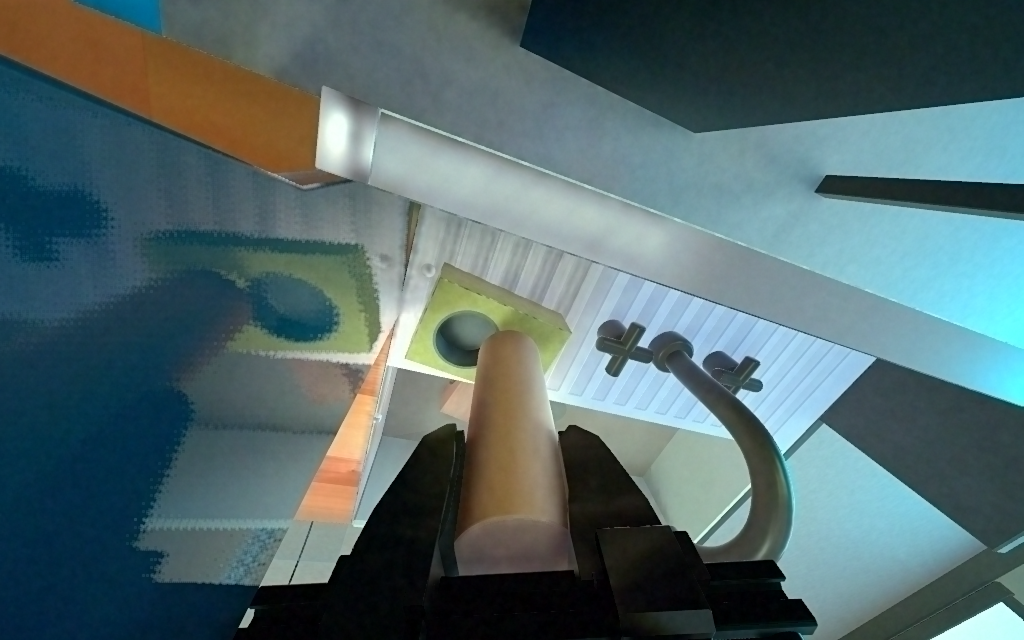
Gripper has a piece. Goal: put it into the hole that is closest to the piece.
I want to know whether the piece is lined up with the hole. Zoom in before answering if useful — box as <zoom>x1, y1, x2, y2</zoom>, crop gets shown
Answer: <zoom>210, 190, 660, 640</zoom>
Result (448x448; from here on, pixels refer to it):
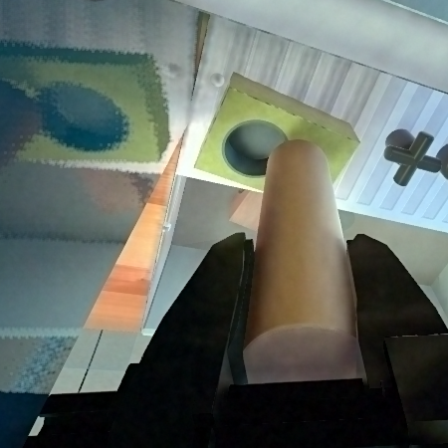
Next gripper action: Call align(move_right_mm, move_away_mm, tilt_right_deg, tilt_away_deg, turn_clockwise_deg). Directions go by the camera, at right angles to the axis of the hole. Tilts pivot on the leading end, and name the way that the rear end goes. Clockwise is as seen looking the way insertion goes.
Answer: align(-20.1, -0.2, 4, 4, 0)
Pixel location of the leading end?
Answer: x=297, y=166
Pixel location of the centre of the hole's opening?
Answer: x=256, y=150
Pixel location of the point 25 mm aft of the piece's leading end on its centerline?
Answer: x=298, y=197
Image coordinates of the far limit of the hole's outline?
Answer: x=258, y=175
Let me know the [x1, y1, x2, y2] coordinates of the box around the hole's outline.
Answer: [224, 122, 287, 175]
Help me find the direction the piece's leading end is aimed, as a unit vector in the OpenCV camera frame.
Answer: [-0.03, -0.40, 0.92]
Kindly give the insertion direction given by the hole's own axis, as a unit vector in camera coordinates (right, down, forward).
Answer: [-0.11, -0.45, 0.89]
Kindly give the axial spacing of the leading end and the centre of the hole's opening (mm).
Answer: 17.9
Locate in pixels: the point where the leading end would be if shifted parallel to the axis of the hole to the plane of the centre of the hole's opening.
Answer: x=294, y=147
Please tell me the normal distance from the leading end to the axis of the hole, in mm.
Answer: 20.1
